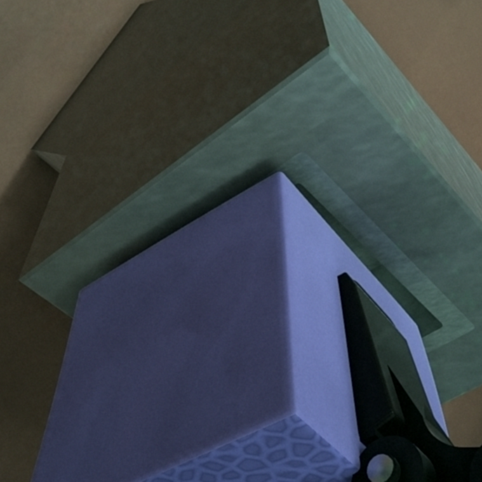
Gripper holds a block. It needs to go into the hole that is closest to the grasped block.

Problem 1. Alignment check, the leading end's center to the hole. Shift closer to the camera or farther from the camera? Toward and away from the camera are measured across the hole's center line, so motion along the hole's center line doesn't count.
Farther
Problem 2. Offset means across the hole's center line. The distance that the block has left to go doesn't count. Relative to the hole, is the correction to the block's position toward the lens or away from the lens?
Away from the lens
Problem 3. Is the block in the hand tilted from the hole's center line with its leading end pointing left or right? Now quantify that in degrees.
0 deg
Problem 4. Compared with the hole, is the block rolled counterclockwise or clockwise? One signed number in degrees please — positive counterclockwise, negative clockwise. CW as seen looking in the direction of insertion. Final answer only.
-4
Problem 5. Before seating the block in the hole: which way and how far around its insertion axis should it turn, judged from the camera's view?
counterclockwise 4°
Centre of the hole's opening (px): [280, 316]
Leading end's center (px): [251, 307]
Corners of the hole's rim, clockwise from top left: [112, 307], [299, 181], [444, 325], [265, 420]
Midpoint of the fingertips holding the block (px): [250, 349]
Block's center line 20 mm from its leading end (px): [252, 373]
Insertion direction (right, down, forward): [0.00, -0.55, 0.84]
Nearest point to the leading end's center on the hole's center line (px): [281, 337]
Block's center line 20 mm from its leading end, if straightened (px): [252, 372]
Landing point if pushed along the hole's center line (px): [251, 286]
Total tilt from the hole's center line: 1 deg
